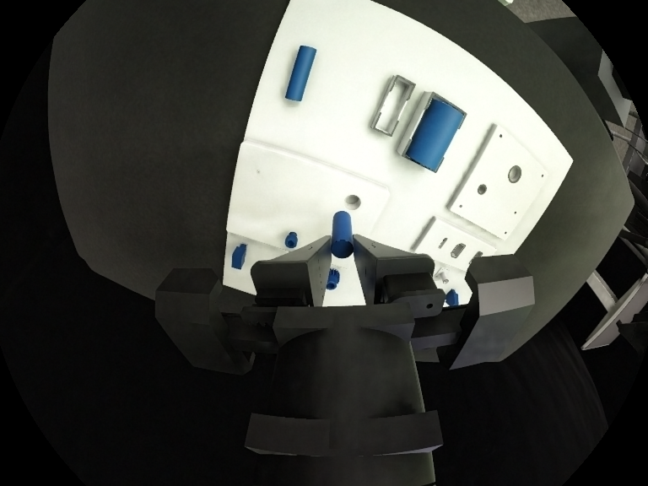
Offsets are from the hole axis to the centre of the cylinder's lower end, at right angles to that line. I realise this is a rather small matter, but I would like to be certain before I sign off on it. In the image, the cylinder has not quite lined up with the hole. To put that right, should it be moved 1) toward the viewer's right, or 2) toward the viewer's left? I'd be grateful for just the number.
1

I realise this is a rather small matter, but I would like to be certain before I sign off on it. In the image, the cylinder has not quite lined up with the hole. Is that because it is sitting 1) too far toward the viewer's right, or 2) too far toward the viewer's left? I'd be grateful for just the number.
2

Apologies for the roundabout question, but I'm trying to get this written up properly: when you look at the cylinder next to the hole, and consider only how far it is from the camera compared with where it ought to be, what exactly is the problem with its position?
It's too far from the camera

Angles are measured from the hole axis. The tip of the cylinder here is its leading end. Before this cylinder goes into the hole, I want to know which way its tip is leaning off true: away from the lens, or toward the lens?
Away from the lens

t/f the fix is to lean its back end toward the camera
false
